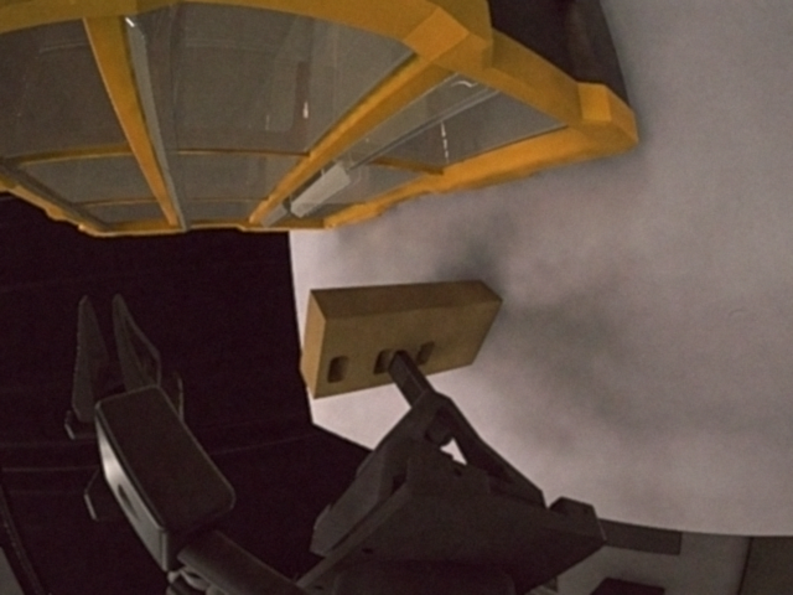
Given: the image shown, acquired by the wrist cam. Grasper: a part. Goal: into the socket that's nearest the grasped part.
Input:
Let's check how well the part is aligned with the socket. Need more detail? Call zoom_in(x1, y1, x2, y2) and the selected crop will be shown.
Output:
zoom_in(330, 290, 480, 440)
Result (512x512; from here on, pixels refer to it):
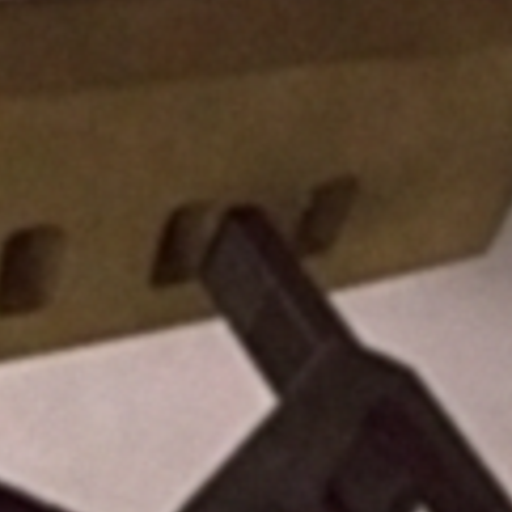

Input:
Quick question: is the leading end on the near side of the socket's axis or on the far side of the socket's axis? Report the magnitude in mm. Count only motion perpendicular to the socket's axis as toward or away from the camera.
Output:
far side, 4.5 mm

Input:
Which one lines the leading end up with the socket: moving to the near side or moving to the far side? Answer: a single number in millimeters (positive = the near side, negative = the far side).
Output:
4.5

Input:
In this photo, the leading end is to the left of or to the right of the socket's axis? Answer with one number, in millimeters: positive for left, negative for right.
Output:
-6.4

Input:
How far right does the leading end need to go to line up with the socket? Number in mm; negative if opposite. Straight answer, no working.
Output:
-6.4

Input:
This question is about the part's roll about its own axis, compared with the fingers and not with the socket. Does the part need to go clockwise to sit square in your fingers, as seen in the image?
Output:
Yes

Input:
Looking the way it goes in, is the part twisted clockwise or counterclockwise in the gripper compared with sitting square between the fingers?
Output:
It's twisted counterclockwise in the gripper.

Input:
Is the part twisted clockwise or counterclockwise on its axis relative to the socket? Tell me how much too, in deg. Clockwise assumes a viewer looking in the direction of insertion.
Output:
clockwise, 5°

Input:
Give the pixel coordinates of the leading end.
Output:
[225, 238]

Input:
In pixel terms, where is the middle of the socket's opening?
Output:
[185, 245]

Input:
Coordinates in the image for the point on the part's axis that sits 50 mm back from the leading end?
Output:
[381, 461]

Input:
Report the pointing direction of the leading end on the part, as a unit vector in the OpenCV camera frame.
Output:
[-0.46, -0.57, 0.68]

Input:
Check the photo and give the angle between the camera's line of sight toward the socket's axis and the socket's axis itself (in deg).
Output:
54°

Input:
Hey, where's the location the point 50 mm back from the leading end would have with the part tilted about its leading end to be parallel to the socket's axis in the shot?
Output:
[379, 463]
